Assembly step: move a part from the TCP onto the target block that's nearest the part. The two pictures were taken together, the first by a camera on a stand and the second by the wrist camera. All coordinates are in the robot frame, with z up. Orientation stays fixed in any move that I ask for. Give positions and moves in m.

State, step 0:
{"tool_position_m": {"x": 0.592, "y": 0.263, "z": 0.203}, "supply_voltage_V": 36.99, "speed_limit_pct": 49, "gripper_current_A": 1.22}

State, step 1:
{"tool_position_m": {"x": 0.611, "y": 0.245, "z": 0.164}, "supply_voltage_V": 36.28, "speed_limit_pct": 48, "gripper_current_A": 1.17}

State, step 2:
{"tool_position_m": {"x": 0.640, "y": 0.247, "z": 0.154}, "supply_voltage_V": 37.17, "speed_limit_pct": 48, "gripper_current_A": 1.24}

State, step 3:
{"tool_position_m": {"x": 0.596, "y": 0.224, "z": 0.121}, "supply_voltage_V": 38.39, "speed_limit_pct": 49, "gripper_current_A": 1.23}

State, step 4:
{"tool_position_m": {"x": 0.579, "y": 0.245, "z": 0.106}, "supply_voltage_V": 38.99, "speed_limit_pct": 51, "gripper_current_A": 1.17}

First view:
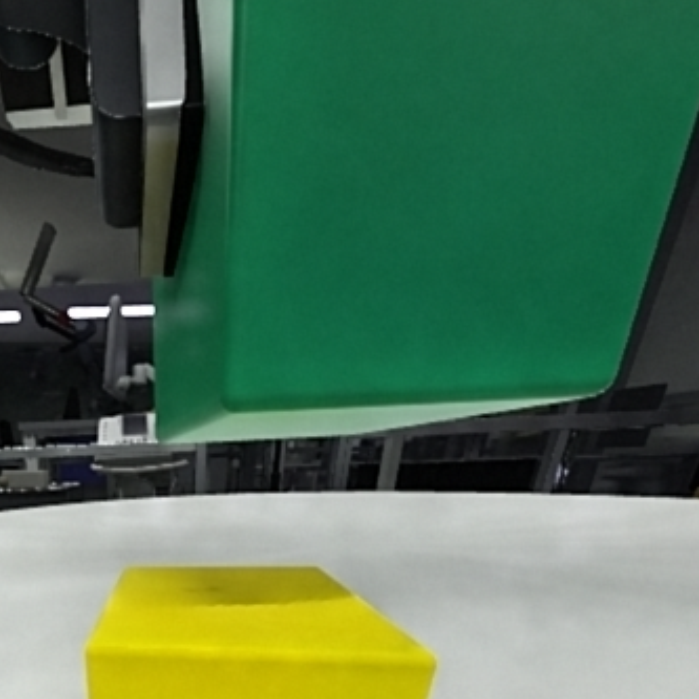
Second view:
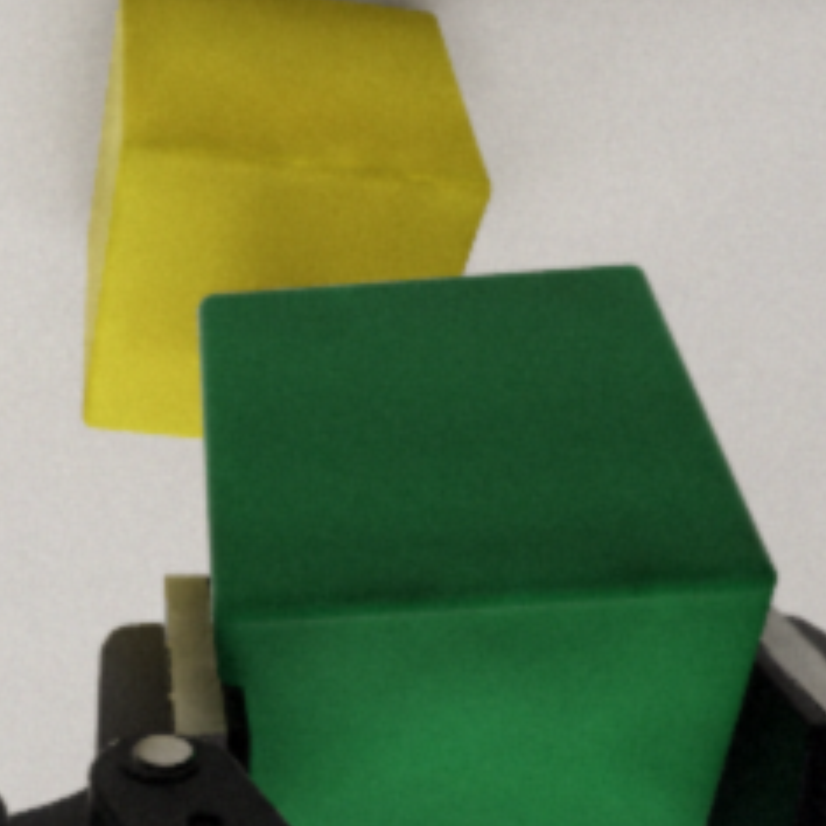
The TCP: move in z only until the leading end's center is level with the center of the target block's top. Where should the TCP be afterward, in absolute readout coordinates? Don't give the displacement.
{"x": 0.579, "y": 0.245, "z": 0.076}
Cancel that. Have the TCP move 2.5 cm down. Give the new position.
{"x": 0.579, "y": 0.245, "z": 0.081}
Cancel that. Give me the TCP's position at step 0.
{"x": 0.592, "y": 0.263, "z": 0.203}
